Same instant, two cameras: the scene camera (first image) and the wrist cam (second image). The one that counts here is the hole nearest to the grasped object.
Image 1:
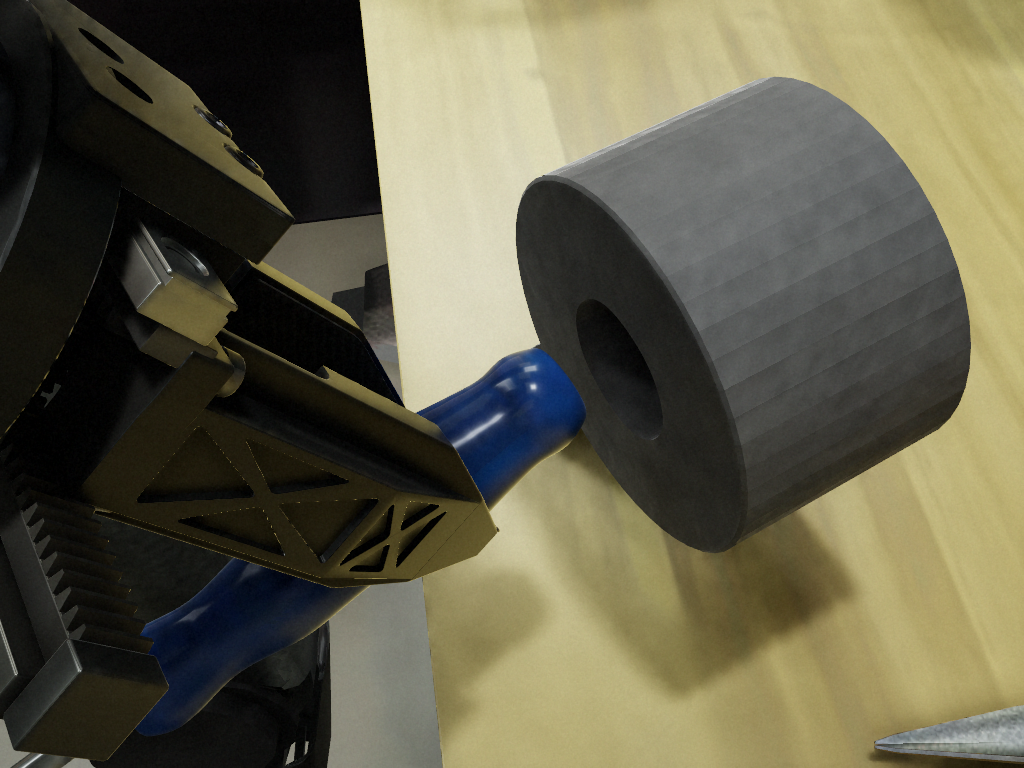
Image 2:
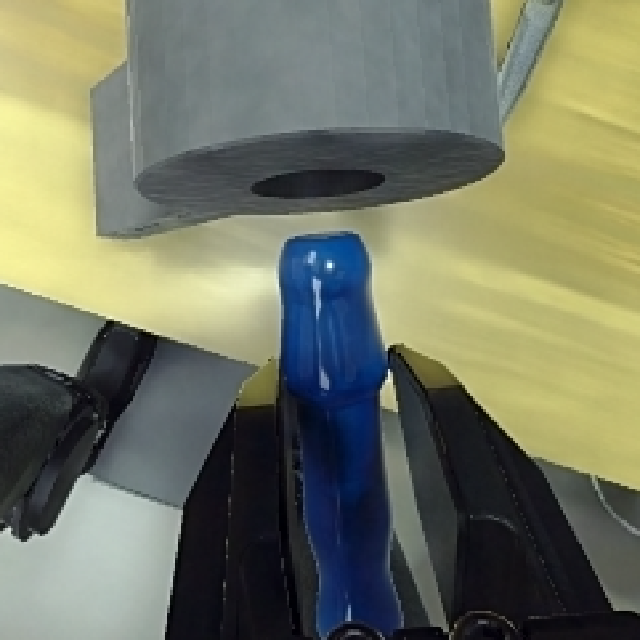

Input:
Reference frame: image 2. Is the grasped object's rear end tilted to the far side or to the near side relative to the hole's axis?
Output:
Far side

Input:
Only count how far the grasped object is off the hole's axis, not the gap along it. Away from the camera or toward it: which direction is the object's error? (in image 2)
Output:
Toward the camera.

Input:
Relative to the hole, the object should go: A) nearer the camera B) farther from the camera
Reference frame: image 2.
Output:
B
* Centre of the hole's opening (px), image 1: (617, 370)
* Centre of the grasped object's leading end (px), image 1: (563, 380)
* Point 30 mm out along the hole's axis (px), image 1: (469, 445)
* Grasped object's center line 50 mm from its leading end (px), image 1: (324, 555)
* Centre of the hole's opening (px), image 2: (317, 185)
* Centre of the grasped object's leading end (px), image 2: (321, 235)
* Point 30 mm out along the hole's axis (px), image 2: (327, 332)
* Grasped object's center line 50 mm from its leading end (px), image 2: (343, 473)
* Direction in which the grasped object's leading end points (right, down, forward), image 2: [-0.10, -0.99, -0.14]
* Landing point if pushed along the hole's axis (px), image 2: (317, 181)
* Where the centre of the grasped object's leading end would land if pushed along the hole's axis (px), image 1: (616, 354)
